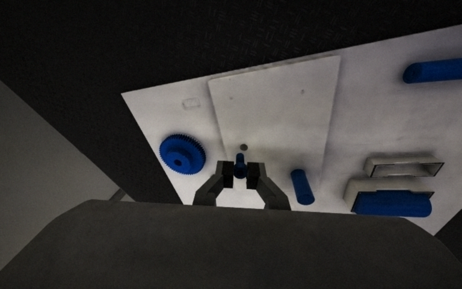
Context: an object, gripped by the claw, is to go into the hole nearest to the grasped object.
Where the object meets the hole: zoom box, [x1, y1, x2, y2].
[200, 110, 300, 210]
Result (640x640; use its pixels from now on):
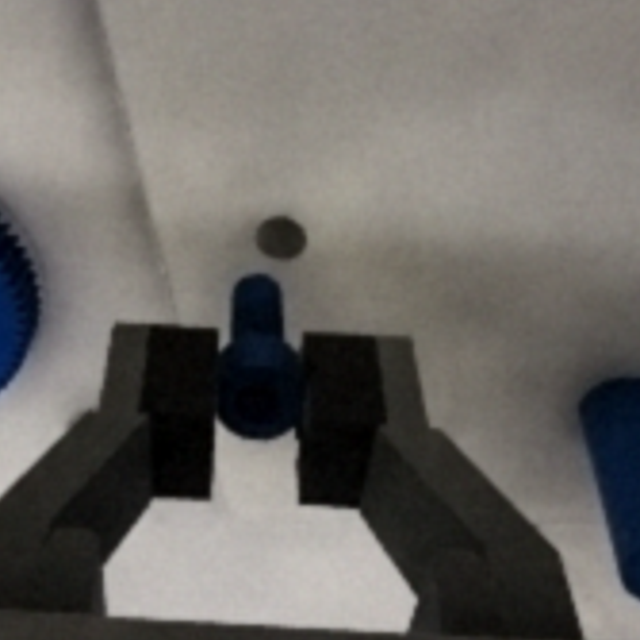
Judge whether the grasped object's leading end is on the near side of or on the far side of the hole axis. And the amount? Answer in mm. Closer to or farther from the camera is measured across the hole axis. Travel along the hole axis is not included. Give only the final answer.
0.5 mm to the far side
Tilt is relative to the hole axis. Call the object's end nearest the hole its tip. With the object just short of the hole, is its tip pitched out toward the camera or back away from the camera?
Back away from the camera
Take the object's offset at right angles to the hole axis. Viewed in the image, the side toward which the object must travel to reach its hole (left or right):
Right
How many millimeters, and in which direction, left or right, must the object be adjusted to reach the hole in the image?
2.4 mm, right
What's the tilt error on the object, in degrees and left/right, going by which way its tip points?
6° left
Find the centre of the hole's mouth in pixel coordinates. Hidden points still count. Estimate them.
[280, 239]
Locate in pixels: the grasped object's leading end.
[256, 295]
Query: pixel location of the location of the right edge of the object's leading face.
[281, 298]
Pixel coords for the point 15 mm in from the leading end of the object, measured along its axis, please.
[257, 348]
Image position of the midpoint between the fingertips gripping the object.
[258, 353]
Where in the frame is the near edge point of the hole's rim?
[284, 217]
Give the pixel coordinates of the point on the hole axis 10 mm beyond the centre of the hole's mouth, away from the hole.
[275, 272]
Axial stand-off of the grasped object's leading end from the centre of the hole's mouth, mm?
16.4 mm
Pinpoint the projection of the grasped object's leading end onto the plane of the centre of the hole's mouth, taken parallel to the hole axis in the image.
[266, 239]
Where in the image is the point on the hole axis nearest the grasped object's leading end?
[271, 295]
